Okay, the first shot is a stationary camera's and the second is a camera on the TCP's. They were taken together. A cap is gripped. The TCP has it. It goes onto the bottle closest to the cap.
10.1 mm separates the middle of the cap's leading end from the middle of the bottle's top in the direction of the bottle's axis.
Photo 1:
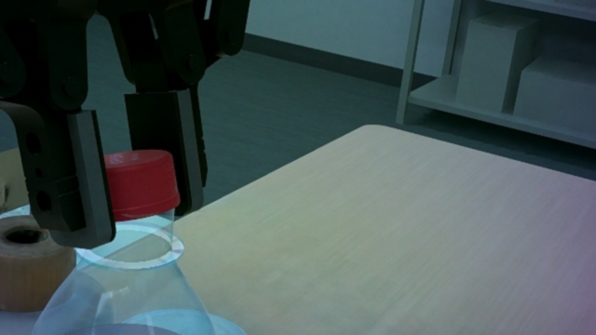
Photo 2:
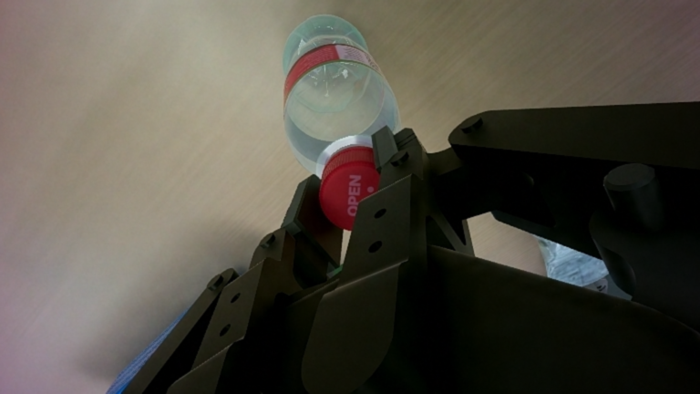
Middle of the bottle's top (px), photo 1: (129,242)
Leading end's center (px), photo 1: (130,209)
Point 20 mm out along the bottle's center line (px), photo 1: (132,179)
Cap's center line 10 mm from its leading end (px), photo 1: (125,175)
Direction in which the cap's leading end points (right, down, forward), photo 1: [0.11, 0.97, 0.20]
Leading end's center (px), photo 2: (359,181)
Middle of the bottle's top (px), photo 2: (354,170)
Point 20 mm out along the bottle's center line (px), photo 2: (363,201)
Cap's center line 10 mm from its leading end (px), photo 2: (359,193)
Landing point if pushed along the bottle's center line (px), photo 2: (355,166)
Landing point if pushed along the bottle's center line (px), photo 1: (129,240)
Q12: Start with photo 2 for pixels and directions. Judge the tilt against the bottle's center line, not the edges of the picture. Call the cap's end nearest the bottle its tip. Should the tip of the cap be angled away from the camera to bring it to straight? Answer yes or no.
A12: no
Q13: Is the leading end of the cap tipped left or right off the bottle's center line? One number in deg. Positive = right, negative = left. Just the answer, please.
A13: 6
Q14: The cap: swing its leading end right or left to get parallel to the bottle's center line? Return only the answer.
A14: Left
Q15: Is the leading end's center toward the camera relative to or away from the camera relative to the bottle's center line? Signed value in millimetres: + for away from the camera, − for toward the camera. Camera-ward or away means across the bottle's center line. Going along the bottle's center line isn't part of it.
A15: -2
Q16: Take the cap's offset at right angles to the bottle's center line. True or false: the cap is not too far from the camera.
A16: True
